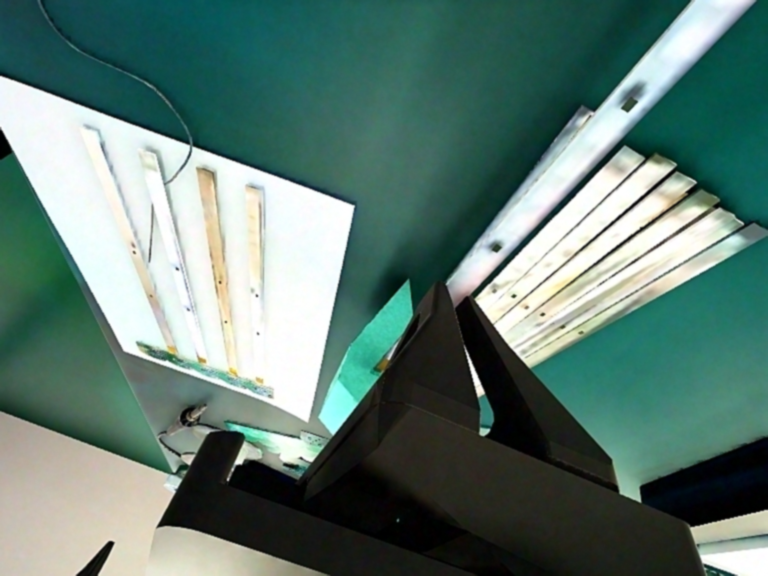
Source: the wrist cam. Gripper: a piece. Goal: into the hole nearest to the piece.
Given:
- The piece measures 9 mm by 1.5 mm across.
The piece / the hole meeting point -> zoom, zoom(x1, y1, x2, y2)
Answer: zoom(330, 330, 430, 430)
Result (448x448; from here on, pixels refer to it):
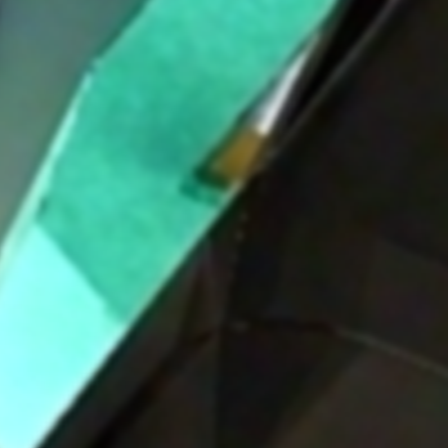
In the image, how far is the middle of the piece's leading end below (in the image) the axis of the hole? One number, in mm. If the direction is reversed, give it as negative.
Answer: 0
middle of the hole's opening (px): (224, 200)
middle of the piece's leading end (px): (230, 189)
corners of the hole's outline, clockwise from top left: (184, 173), (271, 207), (265, 228), (177, 193)
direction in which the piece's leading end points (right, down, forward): [-0.39, 0.56, 0.73]
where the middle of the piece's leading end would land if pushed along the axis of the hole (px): (224, 198)
